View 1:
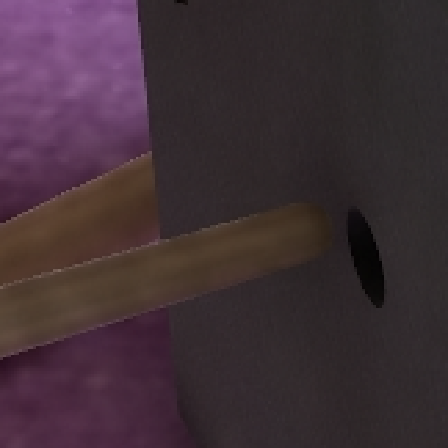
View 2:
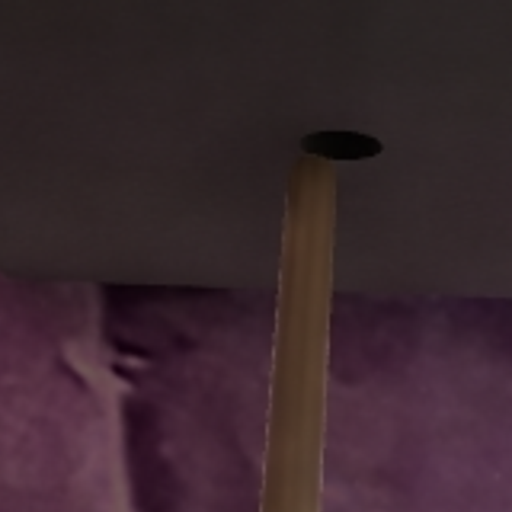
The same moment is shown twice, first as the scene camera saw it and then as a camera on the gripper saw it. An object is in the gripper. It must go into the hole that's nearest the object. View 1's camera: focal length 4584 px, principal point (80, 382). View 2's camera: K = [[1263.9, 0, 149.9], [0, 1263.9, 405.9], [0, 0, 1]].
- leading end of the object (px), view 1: (328, 224)
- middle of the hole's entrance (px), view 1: (366, 257)
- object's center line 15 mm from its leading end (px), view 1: (124, 285)
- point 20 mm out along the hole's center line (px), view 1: (90, 334)
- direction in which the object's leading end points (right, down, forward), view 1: [0.94, -0.28, 0.20]
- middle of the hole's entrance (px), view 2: (340, 145)
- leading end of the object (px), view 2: (313, 157)
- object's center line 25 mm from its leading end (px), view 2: (294, 451)
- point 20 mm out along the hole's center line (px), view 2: (320, 374)
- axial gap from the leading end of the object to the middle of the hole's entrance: 1.9 mm
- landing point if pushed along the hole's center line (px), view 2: (315, 136)
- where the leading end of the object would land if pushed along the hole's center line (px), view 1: (354, 217)
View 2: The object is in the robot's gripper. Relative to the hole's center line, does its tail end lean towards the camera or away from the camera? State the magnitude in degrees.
0°
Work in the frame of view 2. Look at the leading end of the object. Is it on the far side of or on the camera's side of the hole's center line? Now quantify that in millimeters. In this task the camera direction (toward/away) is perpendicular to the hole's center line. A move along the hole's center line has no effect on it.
camera's side, 1.9 mm
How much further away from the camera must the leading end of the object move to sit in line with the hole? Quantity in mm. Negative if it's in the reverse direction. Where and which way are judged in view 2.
1.9
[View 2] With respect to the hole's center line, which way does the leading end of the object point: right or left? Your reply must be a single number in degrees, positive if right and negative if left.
-1
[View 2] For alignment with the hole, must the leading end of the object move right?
yes
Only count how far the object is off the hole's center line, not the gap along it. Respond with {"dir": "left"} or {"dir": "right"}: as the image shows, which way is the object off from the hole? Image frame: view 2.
{"dir": "left"}
